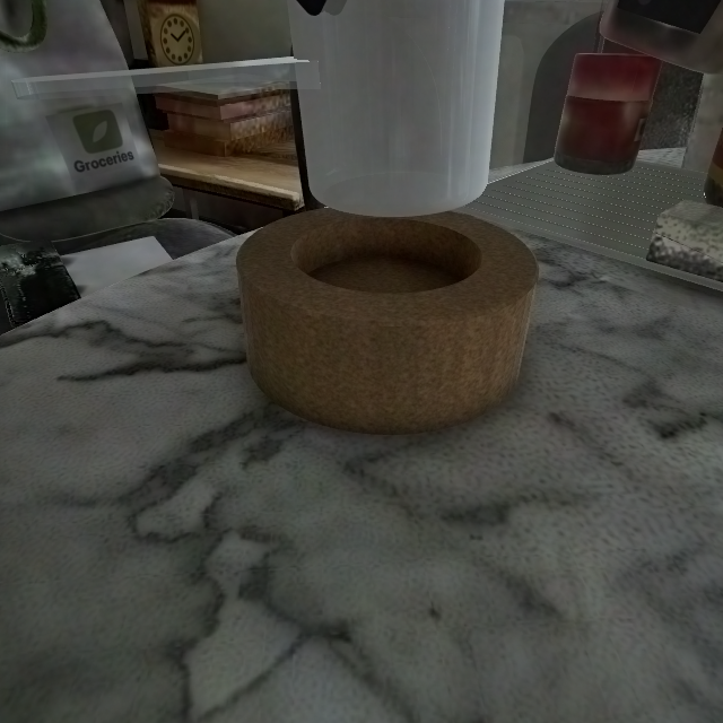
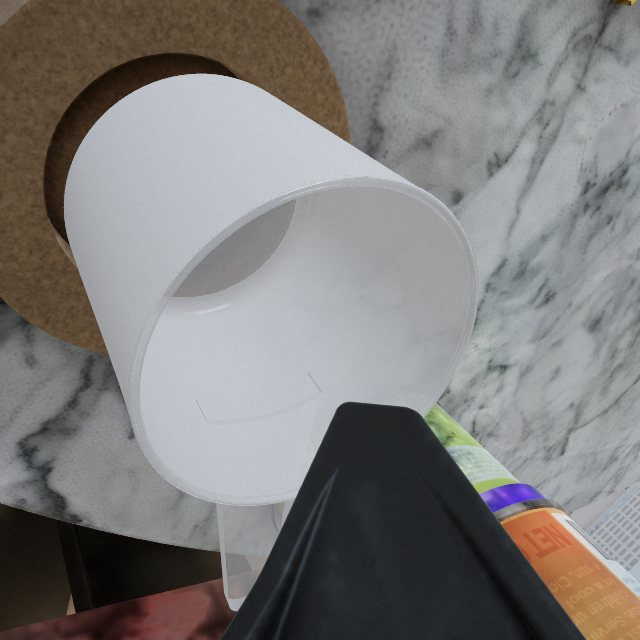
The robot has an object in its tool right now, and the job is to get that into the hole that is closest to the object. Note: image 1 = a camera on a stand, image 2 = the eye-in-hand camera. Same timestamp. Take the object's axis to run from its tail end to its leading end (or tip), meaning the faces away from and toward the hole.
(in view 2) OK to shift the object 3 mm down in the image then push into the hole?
No. Tilt the object's tail end 2.0 deg right and 2.4 deg up in the image, pivoting on its leading end. Then make that move, and slide it straight in.
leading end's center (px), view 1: [397, 192]
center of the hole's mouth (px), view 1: [386, 250]
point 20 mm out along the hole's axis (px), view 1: [389, 173]
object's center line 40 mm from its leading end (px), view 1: [397, 7]
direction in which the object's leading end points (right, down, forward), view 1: [0.04, 0.84, 0.54]
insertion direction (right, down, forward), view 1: [-0.02, 0.84, 0.55]
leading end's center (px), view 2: [198, 203]
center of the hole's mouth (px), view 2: [182, 191]
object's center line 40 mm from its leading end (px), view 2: [295, 329]
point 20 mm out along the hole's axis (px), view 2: [219, 230]
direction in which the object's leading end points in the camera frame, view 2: [-0.45, -0.54, 0.71]
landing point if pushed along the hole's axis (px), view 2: [173, 177]
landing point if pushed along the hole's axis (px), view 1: [395, 246]
